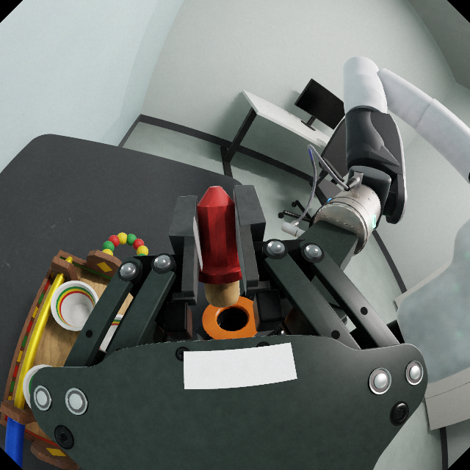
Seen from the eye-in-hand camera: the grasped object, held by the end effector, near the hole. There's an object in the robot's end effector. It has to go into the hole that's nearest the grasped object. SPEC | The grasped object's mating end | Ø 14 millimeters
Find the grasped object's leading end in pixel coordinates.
(223, 299)
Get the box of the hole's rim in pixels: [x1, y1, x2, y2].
[215, 305, 248, 330]
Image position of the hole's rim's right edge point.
(248, 315)
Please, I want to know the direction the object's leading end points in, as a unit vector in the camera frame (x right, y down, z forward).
[0.04, 0.95, 0.29]
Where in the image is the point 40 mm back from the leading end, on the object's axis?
(215, 201)
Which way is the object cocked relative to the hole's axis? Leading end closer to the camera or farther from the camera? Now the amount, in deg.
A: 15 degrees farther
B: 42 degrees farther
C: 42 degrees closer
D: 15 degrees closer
D
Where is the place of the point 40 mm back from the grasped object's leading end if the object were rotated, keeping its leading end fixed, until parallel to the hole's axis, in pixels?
(213, 211)
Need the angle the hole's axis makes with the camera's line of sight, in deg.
37 degrees
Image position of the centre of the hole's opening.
(232, 317)
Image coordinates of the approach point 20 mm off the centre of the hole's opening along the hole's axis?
(229, 287)
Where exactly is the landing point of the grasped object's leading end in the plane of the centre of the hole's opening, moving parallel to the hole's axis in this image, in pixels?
(225, 318)
